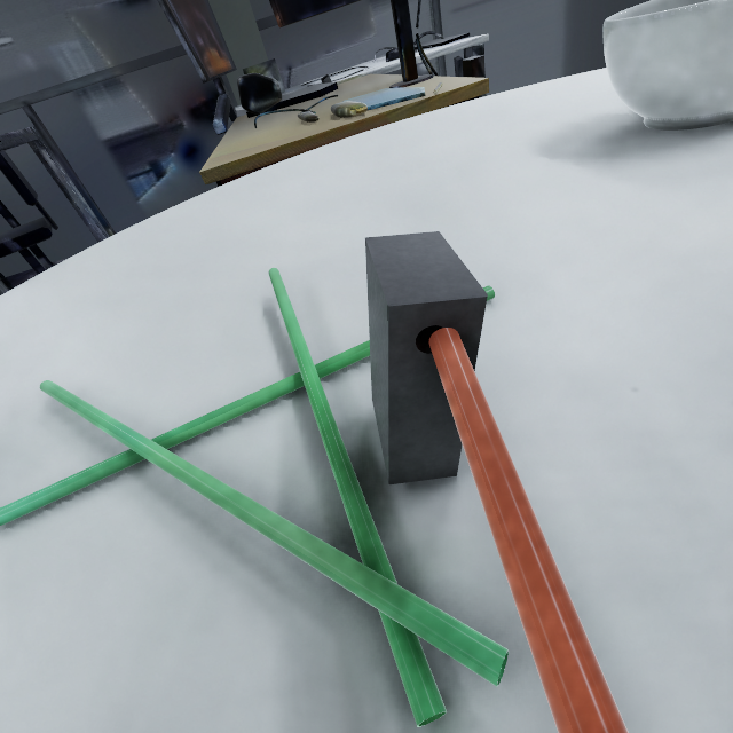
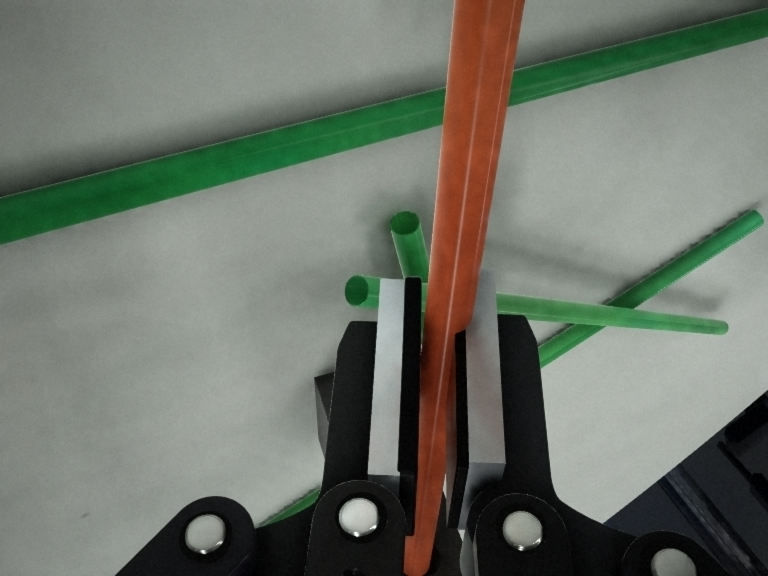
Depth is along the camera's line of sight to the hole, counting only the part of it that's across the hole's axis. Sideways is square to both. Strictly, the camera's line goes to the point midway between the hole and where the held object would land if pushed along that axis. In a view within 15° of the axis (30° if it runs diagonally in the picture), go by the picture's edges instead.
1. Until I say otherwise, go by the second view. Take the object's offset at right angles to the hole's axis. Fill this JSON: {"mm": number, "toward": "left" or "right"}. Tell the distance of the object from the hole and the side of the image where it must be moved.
{"mm": 2.1, "toward": "right"}

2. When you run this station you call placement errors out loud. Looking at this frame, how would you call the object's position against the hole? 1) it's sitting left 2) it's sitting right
1

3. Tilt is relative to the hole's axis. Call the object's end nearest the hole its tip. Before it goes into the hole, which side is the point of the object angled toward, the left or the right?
It's angled toward the right.

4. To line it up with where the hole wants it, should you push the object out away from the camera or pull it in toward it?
Push out

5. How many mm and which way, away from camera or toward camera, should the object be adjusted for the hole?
1.7 mm away from the camera.

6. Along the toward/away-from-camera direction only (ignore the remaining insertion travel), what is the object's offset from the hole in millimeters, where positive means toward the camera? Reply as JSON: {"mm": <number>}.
{"mm": 1.7}

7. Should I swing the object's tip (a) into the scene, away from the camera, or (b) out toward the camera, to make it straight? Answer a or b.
a

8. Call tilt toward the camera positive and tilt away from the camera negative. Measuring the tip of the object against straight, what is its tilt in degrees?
+6°

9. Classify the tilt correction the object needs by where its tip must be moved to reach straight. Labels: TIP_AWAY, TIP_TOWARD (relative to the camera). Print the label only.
TIP_AWAY
